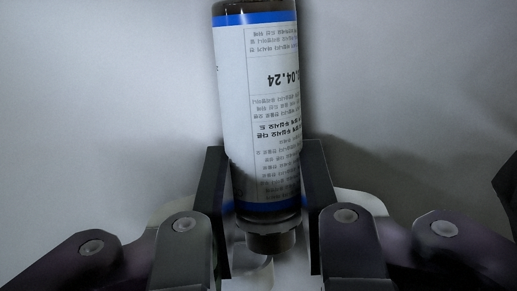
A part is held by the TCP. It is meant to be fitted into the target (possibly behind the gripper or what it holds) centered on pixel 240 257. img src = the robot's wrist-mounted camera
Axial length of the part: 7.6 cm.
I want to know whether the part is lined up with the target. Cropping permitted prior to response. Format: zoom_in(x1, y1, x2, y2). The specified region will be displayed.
zoom_in(120, 20, 390, 290)
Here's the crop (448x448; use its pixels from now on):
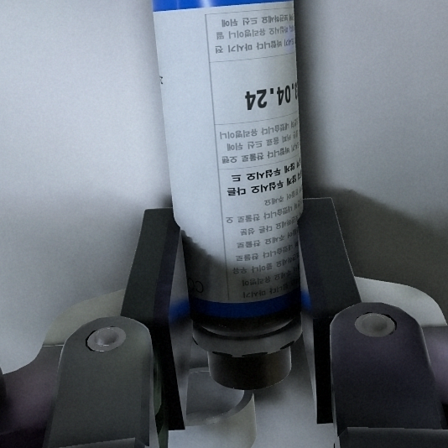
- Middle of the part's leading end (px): [250, 368]
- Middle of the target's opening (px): [199, 394]
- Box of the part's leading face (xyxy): [209, 349, 291, 391]
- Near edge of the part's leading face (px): [254, 390]
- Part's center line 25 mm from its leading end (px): [241, 251]
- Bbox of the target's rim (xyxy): [154, 371, 243, 420]
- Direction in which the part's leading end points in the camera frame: [0.08, 0.96, 0.28]
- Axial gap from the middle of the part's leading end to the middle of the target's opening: 4 mm
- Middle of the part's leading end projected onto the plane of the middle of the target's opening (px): [251, 384]

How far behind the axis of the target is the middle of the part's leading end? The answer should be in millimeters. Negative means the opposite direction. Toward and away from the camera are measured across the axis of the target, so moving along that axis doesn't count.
1

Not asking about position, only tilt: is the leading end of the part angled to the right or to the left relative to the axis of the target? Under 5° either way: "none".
none
